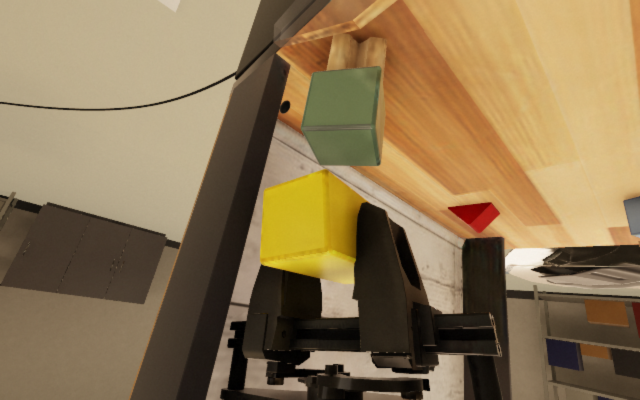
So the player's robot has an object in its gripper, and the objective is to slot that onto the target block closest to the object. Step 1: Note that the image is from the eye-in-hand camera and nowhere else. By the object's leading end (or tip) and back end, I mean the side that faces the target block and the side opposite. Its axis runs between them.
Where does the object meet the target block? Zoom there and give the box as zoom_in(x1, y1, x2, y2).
zoom_in(190, 80, 430, 320)
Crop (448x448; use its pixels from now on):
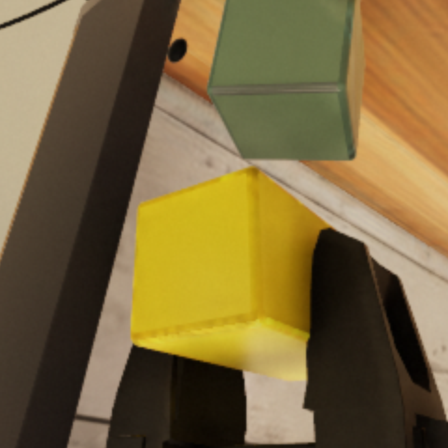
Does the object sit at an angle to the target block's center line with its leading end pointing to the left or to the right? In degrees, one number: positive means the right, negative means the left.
-10
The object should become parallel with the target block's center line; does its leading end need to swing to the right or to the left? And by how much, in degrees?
Right, 10 degrees
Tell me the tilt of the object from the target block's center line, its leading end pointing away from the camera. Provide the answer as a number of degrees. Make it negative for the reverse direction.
3
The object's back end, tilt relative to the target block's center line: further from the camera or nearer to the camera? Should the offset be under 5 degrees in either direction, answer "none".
none
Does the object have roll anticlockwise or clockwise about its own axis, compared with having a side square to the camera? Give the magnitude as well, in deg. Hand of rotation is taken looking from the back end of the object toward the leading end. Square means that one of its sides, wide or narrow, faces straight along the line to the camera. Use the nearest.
Anticlockwise, 29 degrees
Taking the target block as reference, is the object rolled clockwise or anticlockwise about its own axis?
Anticlockwise
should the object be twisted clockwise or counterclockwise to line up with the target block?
clockwise
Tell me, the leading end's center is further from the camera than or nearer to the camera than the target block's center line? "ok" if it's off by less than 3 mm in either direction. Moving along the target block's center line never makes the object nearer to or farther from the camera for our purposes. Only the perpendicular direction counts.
Further
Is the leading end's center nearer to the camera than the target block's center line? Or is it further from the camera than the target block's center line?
Further
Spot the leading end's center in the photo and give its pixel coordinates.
(272, 233)
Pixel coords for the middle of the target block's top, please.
(284, 130)
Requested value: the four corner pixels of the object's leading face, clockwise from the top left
(135, 200), (254, 160), (378, 259), (283, 278)
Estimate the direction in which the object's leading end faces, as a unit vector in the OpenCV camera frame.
[-0.01, -0.91, 0.41]
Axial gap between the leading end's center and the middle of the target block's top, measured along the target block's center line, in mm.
20.2 mm
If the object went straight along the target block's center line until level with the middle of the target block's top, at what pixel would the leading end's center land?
(283, 156)
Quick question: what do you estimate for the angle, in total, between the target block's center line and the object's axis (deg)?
10 degrees
